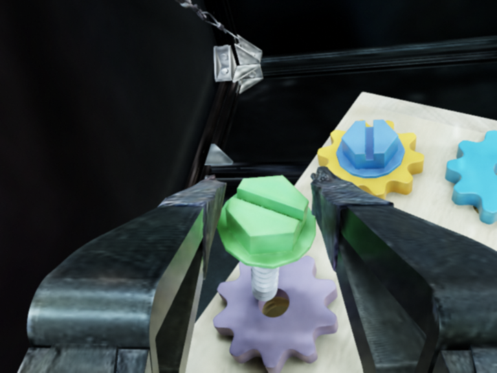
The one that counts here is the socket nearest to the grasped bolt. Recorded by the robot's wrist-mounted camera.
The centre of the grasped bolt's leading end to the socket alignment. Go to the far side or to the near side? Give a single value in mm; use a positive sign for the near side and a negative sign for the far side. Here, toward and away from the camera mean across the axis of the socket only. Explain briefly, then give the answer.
Leading end at (264, 290), socket at (273, 302)
Gap along the axis ≈ 3.7 mm
Pushed straight in, it lands at (266, 294)
Its miss has a component of 10.5 px to the far side
Scale that way ≈ 2.11 px/mm
Offset = 10.5 / 2.11 = 5.0 mm
So: 5.0

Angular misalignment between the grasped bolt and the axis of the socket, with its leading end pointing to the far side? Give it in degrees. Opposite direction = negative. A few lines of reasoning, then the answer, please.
Leading end at (264, 290)
50 mm back along its center line: (266, 222)
If it were straight, that would be at (236, 222)
The difference has a component of 9.8 px to the near side
At about 2.31 px/mm, that's 9.8 / 2.31 = 4.2 mm
Its top leans asin(4.2 / 50) = 5° that way, so its leading end points to the far side
So: 5

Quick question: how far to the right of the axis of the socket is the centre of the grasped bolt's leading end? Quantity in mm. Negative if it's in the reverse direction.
-1.7

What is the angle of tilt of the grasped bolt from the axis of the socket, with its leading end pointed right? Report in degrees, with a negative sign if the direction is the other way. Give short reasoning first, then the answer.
Leading end at (264, 290)
50 mm back along its center line: (266, 222)
If it were straight, that would be at (236, 222)
The difference has a component of 28.2 px right
At about 2.92 px/mm, that's 28.2 / 2.92 = 9.7 mm
Its top leans asin(9.7 / 50) = 11° that way, so its leading end points left
So: -11
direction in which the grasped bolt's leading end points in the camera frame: [0.01, 0.64, 0.77]
